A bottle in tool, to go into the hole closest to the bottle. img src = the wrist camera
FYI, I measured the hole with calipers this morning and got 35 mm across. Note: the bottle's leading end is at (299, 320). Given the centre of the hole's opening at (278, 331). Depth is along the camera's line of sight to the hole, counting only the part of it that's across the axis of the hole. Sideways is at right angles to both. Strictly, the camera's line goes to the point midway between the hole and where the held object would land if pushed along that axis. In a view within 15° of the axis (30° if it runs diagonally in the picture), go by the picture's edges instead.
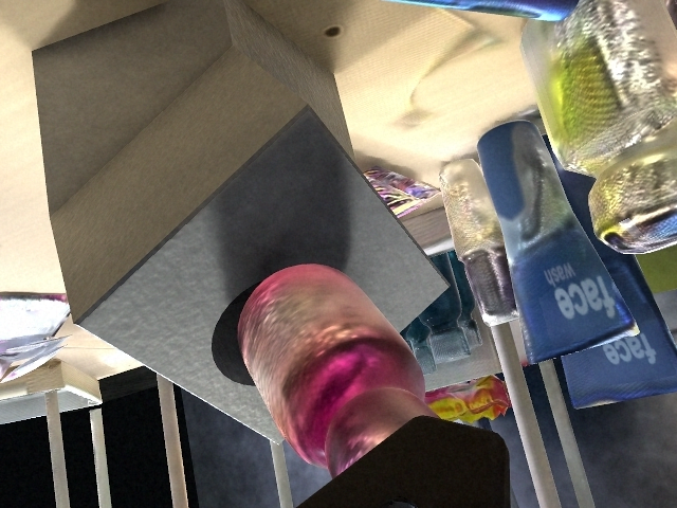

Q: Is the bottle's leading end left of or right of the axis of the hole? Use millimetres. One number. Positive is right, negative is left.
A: 6.1
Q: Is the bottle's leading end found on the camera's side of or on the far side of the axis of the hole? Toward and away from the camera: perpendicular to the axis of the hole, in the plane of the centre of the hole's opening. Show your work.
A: Leading end at (299, 320), hole at (278, 331)
Gap along the axis ≈ 3.5 mm
Pushed straight in, it lands at (294, 312)
Its miss has a component of 7.3 px towards the camera
Scale that way ≈ 2.85 px/mm
Offset = 7.3 / 2.85 = 2.6 mm
Answer: camera's side
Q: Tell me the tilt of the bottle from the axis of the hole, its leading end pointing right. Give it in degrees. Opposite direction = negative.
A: 1
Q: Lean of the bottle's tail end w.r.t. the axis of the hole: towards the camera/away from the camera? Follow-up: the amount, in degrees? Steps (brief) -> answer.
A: Leading end at (299, 320)
30 mm back along its center line: (339, 379)
If it were straight, that would be at (354, 399)
The difference has a component of 21.9 px towards the camera
At about 3.0 px/mm, that's 21.9 / 3.0 = 7.3 mm
Its tail end leans asin(7.3 / 30) = 14° that way, so its leading end points away from the camera
Answer: towards, 14 degrees
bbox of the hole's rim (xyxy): [211, 273, 339, 385]
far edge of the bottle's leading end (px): (327, 363)
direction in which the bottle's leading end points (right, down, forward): [-0.33, -0.32, 0.89]
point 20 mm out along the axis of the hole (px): (310, 382)
